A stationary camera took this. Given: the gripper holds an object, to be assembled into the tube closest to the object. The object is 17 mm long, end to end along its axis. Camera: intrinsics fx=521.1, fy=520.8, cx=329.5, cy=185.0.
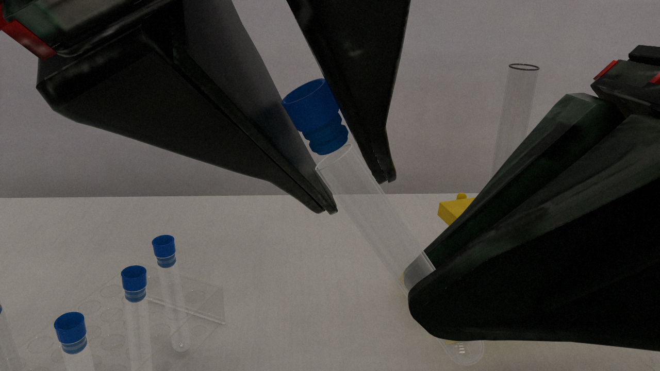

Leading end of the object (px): (332, 145)
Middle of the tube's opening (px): (333, 156)
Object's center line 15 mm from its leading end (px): (306, 97)
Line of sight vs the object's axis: 69.0°
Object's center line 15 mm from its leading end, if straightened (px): (300, 98)
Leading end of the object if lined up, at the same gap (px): (327, 148)
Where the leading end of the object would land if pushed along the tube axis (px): (338, 153)
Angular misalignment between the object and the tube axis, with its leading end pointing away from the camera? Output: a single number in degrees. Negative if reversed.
10.7
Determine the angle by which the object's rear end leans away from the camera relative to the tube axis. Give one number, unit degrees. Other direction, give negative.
-10.7
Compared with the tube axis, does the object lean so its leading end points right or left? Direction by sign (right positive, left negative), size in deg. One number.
-5.9
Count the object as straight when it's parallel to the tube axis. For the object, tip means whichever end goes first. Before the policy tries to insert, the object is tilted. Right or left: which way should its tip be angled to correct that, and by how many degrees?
Right, 5.9 degrees
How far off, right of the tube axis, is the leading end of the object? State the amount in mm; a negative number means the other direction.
1.6
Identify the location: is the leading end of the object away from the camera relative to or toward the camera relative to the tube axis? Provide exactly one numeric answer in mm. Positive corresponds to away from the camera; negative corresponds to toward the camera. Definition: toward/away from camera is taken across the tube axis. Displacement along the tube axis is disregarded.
-0.3
